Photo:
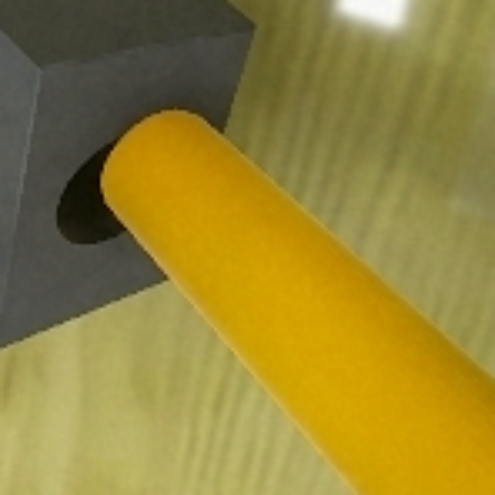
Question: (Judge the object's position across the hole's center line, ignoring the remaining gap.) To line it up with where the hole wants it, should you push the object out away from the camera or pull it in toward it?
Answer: Push out
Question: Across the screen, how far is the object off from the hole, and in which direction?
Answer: 8.7 mm to the right
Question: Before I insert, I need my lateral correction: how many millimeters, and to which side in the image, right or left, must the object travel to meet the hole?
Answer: 8.7 mm, left
